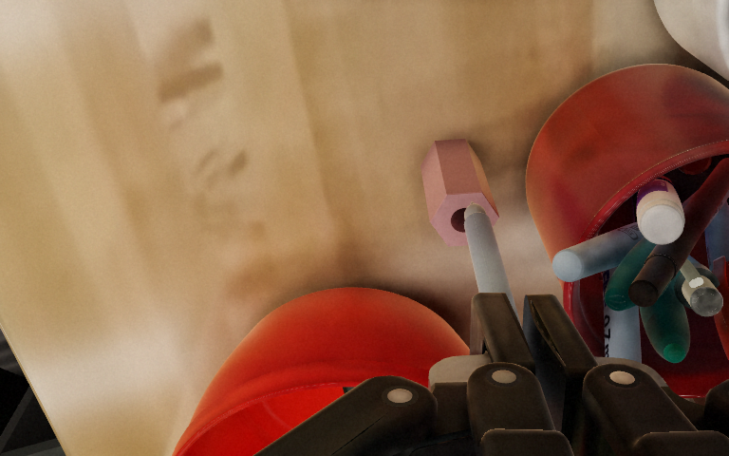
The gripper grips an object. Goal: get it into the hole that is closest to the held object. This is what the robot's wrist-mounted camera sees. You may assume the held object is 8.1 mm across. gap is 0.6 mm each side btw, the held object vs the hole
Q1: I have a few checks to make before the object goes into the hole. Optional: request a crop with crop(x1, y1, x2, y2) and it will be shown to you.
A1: crop(420, 130, 540, 250)
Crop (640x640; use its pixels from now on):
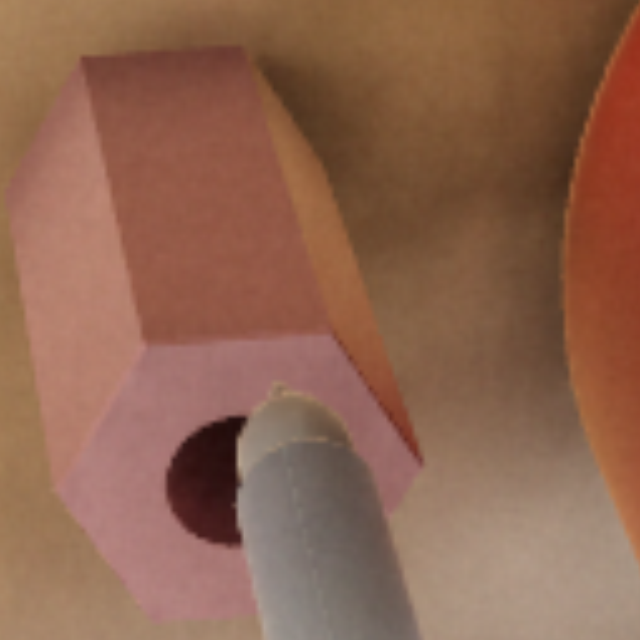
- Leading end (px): (277, 385)
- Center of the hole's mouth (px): (240, 481)
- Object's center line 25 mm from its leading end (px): (333, 601)
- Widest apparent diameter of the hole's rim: 151 px
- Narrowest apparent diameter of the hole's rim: 129 px
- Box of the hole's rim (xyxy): [165, 415, 315, 546]
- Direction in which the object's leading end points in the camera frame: [0.01, -0.50, 0.87]
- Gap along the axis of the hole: 4 mm
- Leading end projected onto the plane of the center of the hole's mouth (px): (269, 356)

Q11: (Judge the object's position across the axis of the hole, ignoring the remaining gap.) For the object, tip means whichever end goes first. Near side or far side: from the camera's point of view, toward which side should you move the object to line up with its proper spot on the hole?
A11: Far side

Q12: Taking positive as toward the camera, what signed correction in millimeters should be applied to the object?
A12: -8 mm

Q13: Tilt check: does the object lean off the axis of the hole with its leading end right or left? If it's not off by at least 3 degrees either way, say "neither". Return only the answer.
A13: neither
